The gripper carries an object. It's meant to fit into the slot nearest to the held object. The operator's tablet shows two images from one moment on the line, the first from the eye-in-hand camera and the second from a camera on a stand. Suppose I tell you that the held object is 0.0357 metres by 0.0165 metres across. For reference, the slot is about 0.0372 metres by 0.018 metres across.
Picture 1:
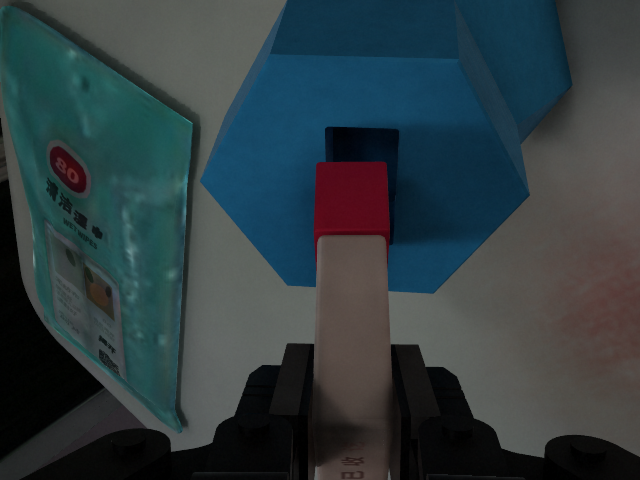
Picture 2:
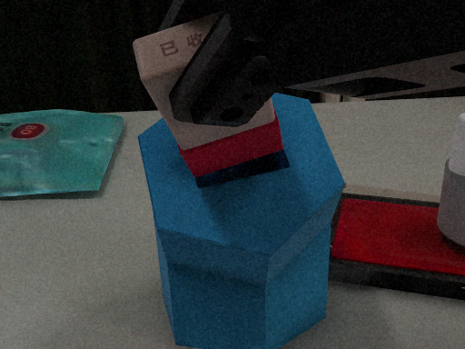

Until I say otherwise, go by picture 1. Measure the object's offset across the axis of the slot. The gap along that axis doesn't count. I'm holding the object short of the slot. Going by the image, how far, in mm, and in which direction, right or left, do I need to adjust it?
1.9 mm, right
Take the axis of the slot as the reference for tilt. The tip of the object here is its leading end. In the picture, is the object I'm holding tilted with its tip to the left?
Yes
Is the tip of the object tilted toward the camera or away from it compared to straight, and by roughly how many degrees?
Toward the camera, 11°
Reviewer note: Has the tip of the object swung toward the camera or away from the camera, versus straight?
The tip has swung 11° toward the camera.
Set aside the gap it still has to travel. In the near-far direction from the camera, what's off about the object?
It's too far from the camera.
